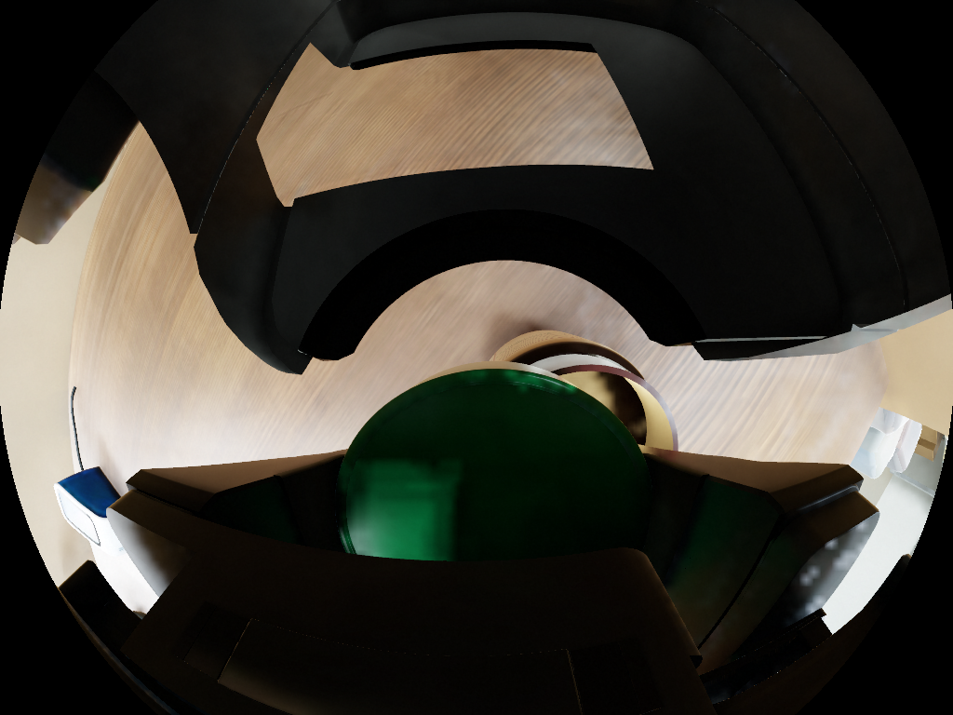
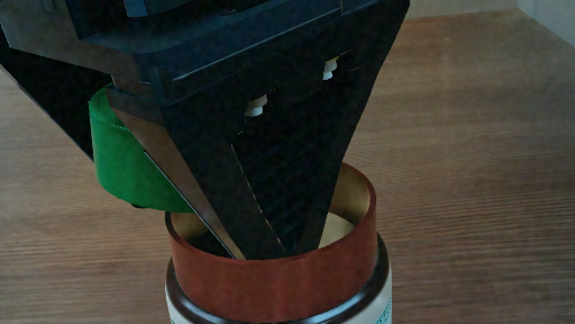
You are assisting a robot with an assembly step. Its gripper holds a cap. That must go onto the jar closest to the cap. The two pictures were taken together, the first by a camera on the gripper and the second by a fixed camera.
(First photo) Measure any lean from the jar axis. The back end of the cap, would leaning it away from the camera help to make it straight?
Yes

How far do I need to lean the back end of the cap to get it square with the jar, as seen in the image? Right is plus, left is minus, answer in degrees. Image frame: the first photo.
-2°

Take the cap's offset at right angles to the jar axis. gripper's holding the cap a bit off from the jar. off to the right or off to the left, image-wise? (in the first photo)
to the left

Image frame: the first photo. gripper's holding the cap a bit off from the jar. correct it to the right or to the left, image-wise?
to the right
